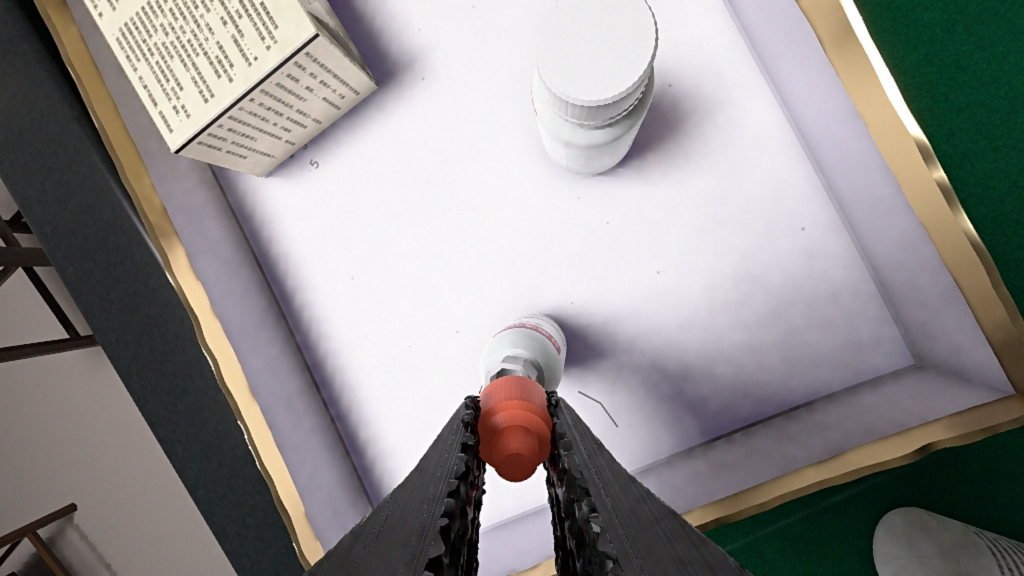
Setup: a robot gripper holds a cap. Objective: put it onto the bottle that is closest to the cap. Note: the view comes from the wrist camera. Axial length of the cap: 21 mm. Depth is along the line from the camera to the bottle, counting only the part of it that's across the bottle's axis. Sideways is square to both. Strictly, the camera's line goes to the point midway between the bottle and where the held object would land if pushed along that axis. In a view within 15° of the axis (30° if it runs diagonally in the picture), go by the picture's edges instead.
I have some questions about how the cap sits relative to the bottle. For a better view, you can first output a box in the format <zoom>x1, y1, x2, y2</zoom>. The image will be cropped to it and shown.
<zoom>430, 320, 630, 520</zoom>
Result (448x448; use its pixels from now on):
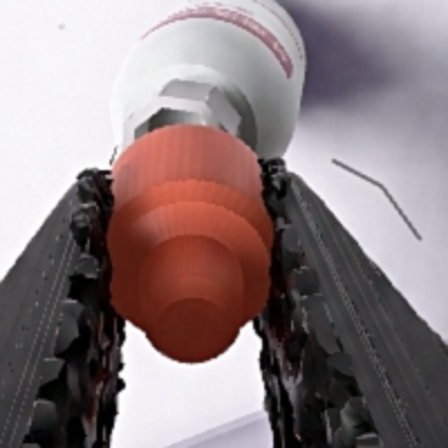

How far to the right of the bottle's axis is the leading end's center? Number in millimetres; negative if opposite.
3.5

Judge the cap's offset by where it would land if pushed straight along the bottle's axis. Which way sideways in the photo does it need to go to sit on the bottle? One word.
left

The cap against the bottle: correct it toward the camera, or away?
toward the camera

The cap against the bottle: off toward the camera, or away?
away

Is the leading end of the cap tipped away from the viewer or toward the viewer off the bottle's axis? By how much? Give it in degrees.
toward, 4 degrees
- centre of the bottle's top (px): [176, 154]
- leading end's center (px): [187, 202]
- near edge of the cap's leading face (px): [224, 129]
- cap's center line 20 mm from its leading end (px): [192, 323]
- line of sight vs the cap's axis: 30 degrees
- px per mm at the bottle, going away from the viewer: 8.0
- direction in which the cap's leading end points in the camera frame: [-0.02, -0.22, 0.98]
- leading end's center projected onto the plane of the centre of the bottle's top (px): [199, 175]
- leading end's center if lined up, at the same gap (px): [162, 179]
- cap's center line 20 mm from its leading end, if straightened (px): [151, 287]
